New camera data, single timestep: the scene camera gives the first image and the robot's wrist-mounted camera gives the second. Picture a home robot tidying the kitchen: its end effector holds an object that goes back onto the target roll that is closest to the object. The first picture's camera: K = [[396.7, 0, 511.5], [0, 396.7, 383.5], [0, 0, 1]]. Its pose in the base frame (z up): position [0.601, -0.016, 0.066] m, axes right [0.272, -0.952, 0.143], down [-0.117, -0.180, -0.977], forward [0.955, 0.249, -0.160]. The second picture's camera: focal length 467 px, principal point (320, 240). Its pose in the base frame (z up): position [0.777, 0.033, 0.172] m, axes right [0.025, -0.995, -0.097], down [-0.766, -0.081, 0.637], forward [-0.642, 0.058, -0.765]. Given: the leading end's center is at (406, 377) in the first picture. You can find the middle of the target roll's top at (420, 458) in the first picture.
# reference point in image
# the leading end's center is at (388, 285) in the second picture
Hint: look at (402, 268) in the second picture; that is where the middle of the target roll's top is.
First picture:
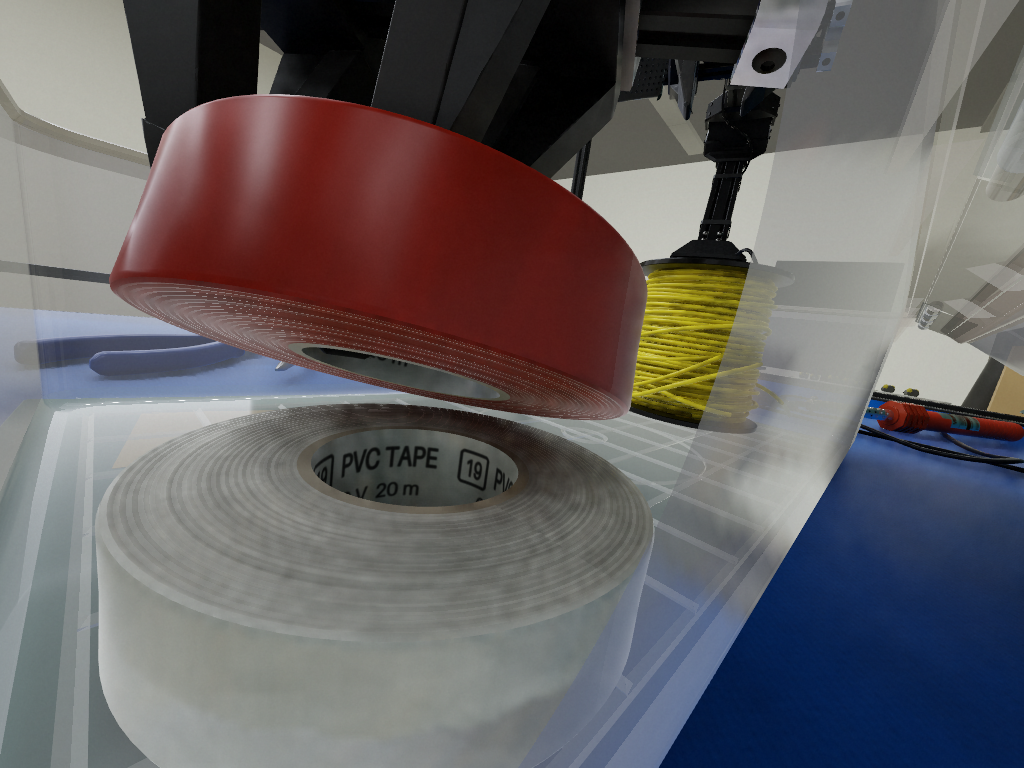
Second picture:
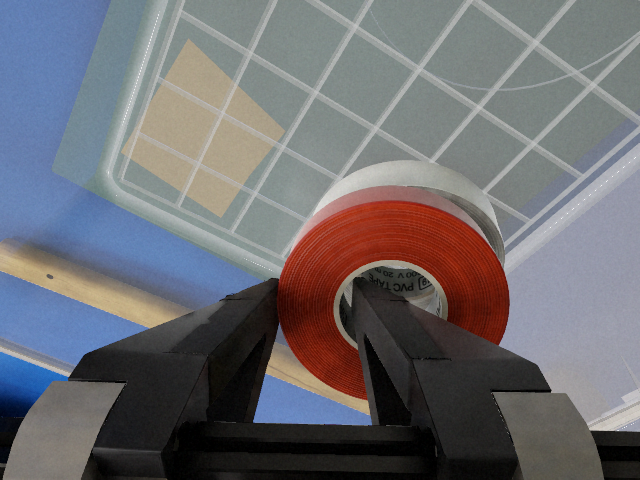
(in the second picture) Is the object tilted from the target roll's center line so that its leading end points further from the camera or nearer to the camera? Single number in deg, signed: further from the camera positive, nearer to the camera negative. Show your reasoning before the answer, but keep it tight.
Leading end at (388, 285)
10 mm back along its center line: (389, 299)
If it were straight, that would be at (388, 306)
The difference has a component of 6.4 px nearer to the camera
At about 2.07 px/mm, that's 6.4 / 2.07 = 3.1 mm
Its rear end leans asin(3.1 / 10) = 18° that way, so its leading end points further from the camera
Answer: 18

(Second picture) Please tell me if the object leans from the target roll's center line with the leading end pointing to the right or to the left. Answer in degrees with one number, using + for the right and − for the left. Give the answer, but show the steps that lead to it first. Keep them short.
Leading end at (388, 285)
10 mm back along its center line: (389, 299)
If it were straight, that would be at (388, 306)
The difference has a component of 0.7 px to the right
At about 3.04 px/mm, that's 0.7 / 3.04 = 0.2 mm
Its rear end leans asin(0.2 / 10) = 1° that way, so its leading end points to the left
Answer: -1

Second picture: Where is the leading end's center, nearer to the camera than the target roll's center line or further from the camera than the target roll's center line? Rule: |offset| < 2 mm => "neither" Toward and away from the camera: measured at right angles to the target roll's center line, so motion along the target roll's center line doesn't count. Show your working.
The second picture: leading end at (388, 285), target roll at (402, 268)
The first picture: leading end at (406, 377), target roll at (420, 458)
Let g be the gap along the axis, d the offset away from the second picture's camera, and s the offset to the right in the second picture
s ≈ -5.2 mm
In the second picture it looks 5.8 mm out along the axis: 0.68 g + 0.73 d + 0.02 s = 5.8
In the first picture it looks 13.2 mm out along the axis: 0.93 g - 0.35 d - 0.11 s = 13.2
Solving: g = 12.3 mm, d = -3.4 mm
Answer: Nearer

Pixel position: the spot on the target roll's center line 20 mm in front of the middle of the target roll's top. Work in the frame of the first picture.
(434, 336)

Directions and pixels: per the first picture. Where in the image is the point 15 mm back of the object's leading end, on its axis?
(426, 293)

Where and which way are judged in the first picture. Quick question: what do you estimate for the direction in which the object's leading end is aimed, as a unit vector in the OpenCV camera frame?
[-0.19, 0.97, -0.15]

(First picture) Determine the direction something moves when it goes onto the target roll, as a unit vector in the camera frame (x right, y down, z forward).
[-0.14, 0.98, 0.16]

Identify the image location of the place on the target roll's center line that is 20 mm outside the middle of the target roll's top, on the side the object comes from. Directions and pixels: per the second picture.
(404, 308)

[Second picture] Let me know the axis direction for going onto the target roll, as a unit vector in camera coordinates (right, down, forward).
[0.10, -0.64, 0.76]

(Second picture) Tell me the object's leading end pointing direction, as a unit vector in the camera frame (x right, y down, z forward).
[0.11, -0.37, 0.92]

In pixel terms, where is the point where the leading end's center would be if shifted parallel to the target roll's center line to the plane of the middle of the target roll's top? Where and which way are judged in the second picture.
(387, 261)

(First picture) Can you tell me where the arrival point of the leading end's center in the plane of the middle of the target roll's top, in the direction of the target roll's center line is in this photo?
(399, 446)

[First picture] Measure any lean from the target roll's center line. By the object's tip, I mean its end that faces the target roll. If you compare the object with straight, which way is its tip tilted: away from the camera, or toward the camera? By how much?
Toward the camera, 17 degrees
